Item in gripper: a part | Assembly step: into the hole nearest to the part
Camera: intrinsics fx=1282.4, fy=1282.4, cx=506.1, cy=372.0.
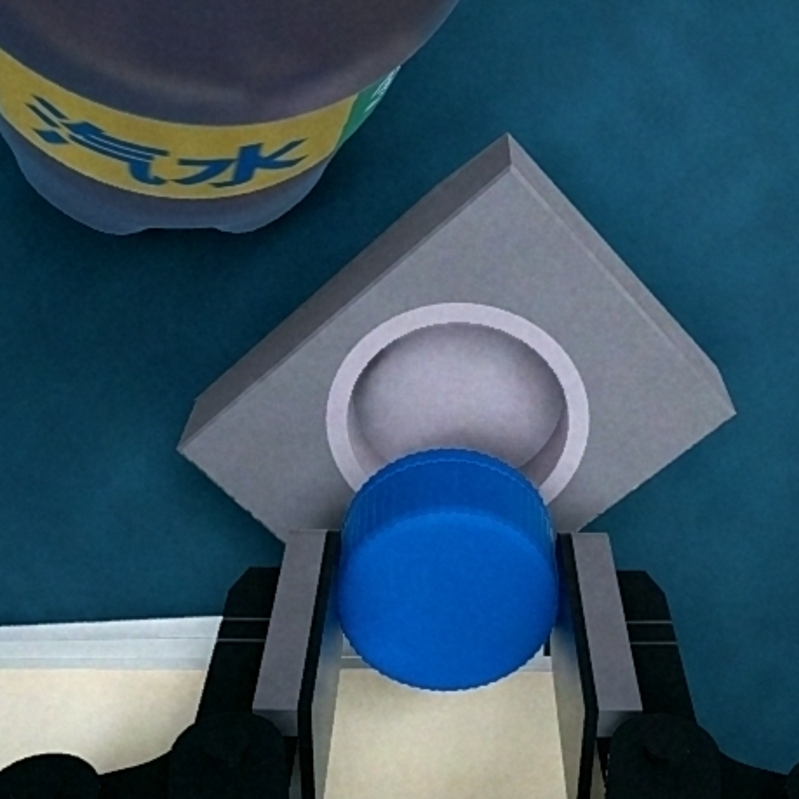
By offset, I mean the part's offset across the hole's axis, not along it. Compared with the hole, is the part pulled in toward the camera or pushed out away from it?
Pushed out
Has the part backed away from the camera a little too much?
Yes
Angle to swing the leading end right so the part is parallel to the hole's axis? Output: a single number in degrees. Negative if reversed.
1
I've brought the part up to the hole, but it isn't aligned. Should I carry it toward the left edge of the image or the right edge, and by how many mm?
The right edge, 1.3 mm
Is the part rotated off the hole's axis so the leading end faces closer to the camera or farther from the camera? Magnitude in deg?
0°
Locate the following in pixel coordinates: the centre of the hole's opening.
(458, 424)
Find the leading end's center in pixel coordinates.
(447, 539)
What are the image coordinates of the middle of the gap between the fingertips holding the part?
(447, 612)
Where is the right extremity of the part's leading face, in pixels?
(552, 539)
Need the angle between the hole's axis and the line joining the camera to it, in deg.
28°
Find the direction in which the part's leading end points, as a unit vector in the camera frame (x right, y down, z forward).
[-0.05, -0.43, 0.90]
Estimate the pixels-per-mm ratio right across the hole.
7.0
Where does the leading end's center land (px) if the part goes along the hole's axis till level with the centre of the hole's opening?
(447, 524)
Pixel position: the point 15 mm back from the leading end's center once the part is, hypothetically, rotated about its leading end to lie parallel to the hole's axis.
(446, 600)
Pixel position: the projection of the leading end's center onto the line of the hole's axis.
(458, 437)
